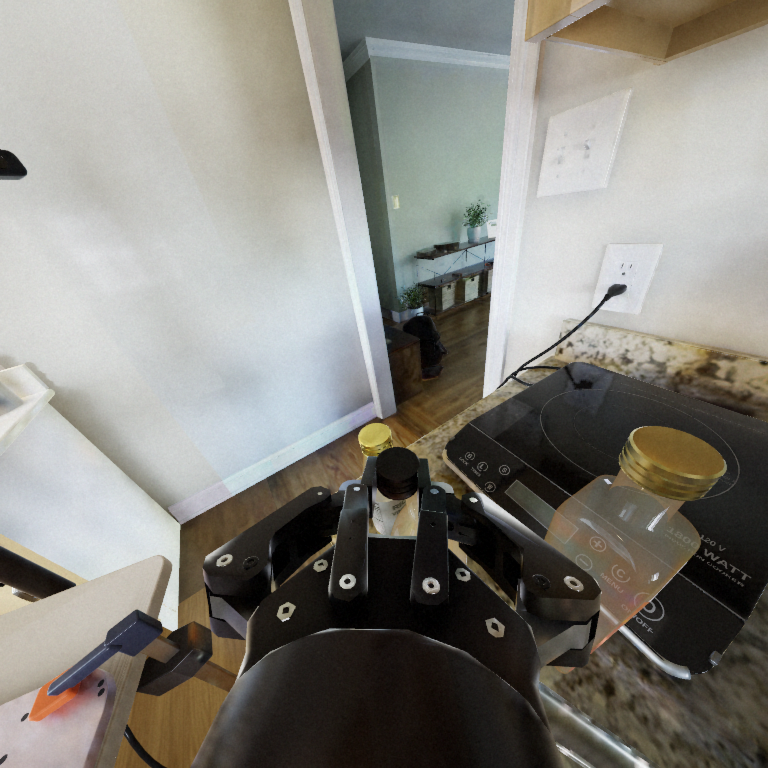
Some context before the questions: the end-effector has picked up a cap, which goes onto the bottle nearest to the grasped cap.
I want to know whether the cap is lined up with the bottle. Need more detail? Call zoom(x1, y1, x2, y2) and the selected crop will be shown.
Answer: zoom(340, 420, 470, 550)
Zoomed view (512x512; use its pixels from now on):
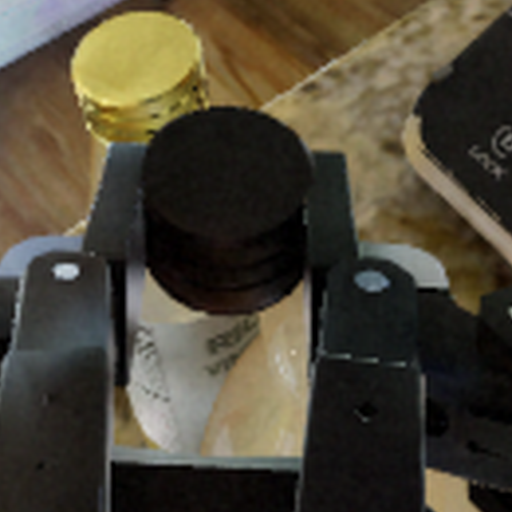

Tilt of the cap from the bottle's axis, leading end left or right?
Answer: left

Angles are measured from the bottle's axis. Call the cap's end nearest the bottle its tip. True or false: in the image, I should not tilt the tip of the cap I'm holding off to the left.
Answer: True

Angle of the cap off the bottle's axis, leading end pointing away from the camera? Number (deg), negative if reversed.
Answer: -1

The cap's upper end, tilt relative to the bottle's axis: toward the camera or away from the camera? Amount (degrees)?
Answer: 1 deg away

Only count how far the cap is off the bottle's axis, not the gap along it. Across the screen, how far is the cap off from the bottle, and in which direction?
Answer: 15.7 mm to the left

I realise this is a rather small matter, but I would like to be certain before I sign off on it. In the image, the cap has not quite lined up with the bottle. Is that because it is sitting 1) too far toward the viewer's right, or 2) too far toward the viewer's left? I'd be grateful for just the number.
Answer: 2

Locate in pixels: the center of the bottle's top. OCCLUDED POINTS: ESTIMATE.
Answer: (325, 307)

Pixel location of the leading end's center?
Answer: (227, 239)

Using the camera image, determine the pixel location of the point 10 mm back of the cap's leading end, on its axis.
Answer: (226, 201)

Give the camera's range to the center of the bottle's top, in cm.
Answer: 21.1 cm

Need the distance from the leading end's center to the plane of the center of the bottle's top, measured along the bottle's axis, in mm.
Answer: 24.5

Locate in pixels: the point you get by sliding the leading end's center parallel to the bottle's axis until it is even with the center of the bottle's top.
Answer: (242, 320)

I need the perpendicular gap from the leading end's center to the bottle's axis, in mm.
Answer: 15.7
